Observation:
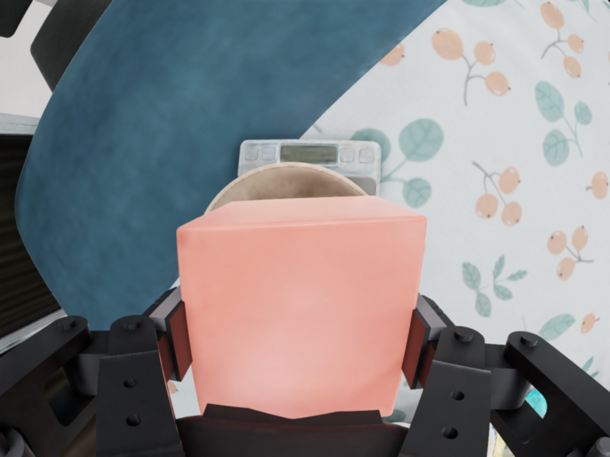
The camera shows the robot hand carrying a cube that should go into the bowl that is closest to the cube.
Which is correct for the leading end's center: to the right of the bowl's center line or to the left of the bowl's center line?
Right

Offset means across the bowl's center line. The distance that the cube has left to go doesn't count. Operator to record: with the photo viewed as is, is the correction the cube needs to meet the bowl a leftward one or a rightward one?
Leftward

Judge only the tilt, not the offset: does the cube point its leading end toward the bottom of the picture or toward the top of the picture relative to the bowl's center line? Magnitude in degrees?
Up, 1°

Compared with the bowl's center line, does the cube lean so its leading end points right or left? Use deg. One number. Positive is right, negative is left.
-10

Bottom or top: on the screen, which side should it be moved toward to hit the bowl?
bottom

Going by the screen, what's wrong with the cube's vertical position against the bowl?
It's high

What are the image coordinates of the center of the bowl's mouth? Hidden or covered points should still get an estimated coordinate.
[288, 273]

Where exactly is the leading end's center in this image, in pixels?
[300, 271]

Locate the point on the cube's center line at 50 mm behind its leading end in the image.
[298, 317]

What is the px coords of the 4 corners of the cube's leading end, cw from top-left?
[230, 191], [376, 196], [362, 338], [234, 334]

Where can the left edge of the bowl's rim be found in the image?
[195, 266]

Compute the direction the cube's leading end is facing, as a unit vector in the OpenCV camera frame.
[0.00, -0.19, 0.98]

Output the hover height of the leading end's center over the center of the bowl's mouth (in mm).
7.6 mm

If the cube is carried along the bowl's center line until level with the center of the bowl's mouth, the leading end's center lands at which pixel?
[303, 266]

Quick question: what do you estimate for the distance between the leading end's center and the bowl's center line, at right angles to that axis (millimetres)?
9.4 mm
